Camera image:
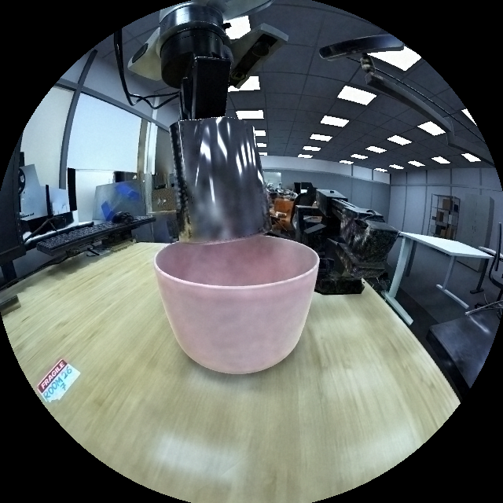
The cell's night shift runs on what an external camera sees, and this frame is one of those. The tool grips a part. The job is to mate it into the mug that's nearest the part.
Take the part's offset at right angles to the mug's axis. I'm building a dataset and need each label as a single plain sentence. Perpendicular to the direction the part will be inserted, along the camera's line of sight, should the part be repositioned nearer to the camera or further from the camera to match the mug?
It should be repositioned nearer to the camera.
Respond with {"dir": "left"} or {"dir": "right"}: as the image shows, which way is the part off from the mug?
{"dir": "left"}
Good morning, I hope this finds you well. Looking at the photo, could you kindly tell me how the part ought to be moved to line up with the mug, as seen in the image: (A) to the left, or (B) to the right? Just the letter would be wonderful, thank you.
B
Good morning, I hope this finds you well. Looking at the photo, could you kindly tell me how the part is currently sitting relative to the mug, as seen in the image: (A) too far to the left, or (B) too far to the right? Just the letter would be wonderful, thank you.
A
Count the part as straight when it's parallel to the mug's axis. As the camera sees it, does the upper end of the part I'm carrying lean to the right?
No
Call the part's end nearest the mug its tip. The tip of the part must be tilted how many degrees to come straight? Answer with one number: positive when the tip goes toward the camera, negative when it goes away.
-4°
